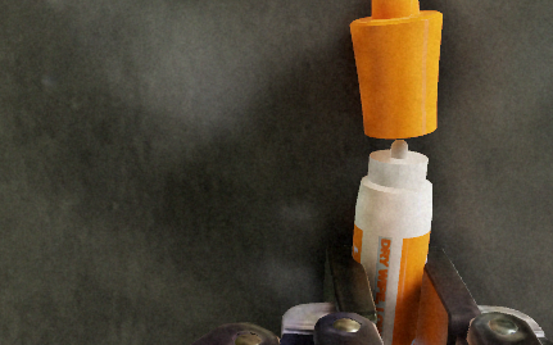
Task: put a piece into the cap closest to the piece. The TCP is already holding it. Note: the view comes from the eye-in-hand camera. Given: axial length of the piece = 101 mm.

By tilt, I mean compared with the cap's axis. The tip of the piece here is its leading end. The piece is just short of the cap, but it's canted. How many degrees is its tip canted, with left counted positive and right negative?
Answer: -8°
